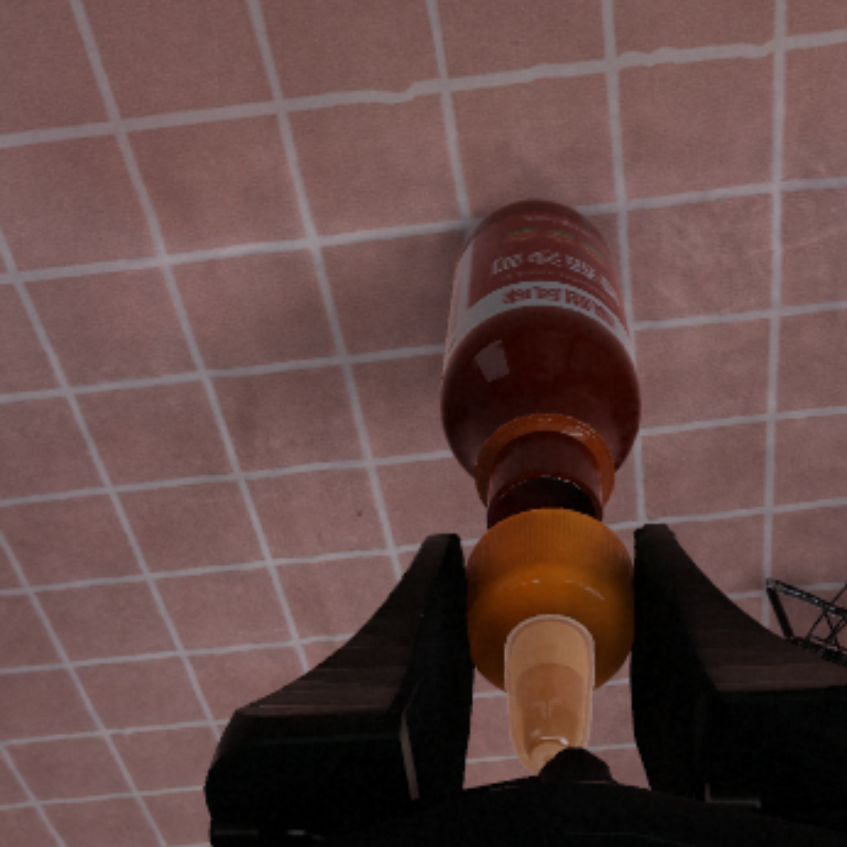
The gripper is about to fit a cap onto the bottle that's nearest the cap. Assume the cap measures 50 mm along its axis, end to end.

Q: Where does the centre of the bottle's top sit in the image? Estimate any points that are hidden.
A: [545, 521]
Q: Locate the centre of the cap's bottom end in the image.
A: [549, 580]
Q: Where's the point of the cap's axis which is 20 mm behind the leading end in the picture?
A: [551, 644]
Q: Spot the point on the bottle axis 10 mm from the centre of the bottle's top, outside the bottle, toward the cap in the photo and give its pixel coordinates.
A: [546, 548]
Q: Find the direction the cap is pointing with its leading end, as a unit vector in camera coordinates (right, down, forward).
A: [-0.03, -0.57, 0.82]
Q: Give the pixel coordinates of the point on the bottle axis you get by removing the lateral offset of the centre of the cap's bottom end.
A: [547, 591]
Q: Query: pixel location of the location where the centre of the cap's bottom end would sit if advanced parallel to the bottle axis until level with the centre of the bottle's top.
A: [546, 510]
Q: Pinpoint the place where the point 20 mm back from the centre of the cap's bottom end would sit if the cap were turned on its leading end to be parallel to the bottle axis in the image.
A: [551, 648]
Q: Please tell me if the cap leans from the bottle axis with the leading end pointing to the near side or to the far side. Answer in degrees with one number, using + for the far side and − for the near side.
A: 3
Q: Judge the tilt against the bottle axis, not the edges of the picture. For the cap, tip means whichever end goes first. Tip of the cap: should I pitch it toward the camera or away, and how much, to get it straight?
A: Toward, 3°
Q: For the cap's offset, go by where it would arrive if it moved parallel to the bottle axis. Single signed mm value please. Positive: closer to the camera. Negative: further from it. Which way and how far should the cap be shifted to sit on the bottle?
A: -3
